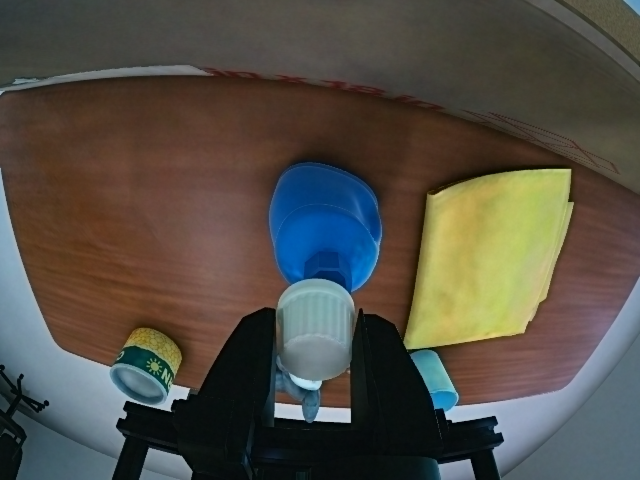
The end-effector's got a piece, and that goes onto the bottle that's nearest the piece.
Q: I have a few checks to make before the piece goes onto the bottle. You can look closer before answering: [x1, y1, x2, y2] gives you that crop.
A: [200, 210, 380, 390]
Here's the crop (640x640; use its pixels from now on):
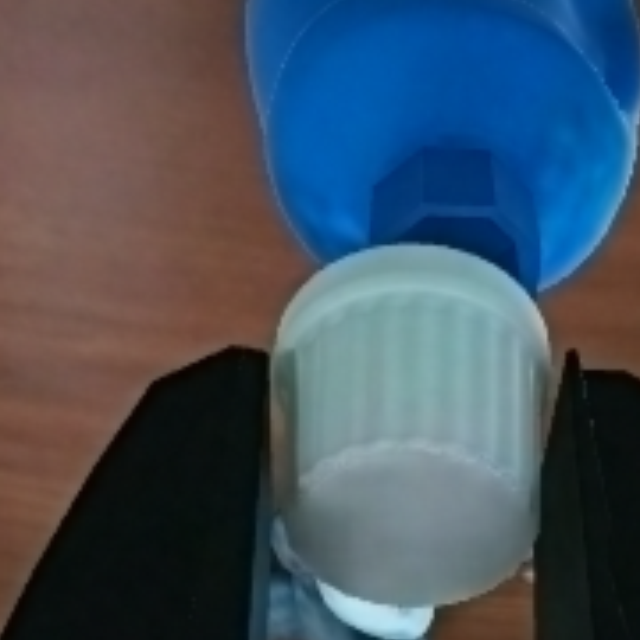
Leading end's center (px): (412, 350)
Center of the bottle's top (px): (453, 278)
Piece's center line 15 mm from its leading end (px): (411, 460)
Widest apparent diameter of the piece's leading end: 269 px
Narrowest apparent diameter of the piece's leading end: 207 px
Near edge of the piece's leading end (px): (408, 238)
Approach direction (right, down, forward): [0.00, -0.45, 0.89]
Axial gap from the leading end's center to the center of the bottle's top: 18.3 mm
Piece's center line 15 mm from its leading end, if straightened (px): (411, 460)
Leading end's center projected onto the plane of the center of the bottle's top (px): (413, 244)
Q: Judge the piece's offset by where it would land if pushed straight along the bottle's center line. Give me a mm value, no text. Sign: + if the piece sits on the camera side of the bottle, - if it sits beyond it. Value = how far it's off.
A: 4.7
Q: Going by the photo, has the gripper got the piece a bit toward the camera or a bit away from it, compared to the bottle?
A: A bit toward the camera, 4.7 mm.
